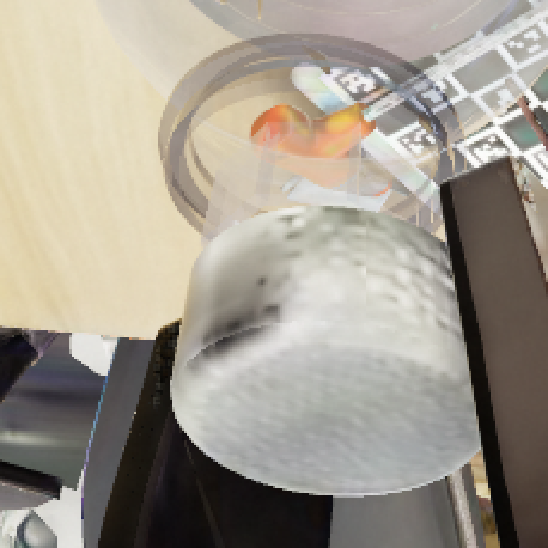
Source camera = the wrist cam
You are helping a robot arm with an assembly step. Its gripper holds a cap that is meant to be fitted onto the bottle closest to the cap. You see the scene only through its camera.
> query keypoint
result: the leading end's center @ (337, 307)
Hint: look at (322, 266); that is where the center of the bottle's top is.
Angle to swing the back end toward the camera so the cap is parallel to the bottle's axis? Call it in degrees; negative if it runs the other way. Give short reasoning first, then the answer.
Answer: If it were straight, the cap would be seen about 57° from end-on
It's seen about 53° from end-on
Its back end leans 57 - 53 = 4° toward the camera, so its leading end points away from the camera
=> -4
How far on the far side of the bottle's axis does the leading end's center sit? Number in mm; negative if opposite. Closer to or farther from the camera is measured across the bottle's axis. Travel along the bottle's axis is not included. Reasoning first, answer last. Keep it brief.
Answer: Leading end at (337, 307), bottle at (322, 266)
Gap along the axis ≈ 2.4 mm
Pushed straight on, it lands at (338, 286)
Its miss has a component of 18.5 px away from the camera
Scale that way ≈ 6.51 px/mm
Offset = 18.5 / 6.51 = 2.8 mm
=> +2.8
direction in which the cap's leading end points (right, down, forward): [0.01, -0.66, 0.75]
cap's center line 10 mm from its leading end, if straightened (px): (329, 414)
